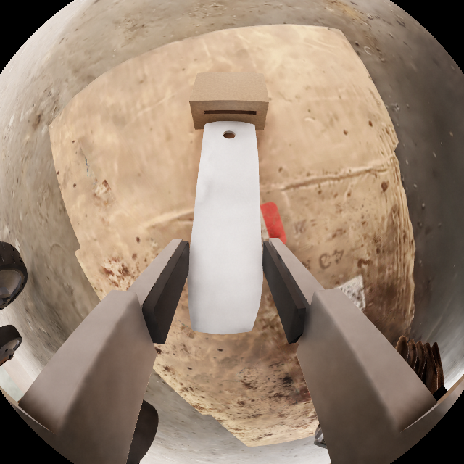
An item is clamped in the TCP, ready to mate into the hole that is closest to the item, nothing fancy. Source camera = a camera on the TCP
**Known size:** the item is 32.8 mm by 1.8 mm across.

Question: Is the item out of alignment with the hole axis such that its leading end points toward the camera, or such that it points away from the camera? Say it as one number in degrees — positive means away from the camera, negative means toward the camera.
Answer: 6
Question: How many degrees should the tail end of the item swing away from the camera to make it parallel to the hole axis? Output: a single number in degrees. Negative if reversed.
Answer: 6
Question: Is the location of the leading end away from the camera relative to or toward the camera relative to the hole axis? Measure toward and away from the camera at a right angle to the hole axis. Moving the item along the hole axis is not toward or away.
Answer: away
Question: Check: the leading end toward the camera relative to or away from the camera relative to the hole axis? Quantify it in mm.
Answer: away, 6.8 mm
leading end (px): [230, 122]
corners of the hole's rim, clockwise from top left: [203, 110], [256, 111], [256, 114], [204, 114]
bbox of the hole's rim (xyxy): [203, 110, 256, 114]
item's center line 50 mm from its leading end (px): [228, 179]
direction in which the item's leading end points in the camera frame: [0.02, -0.93, 0.37]
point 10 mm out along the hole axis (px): [230, 121]
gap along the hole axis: 2.9 mm
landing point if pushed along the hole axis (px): [230, 119]
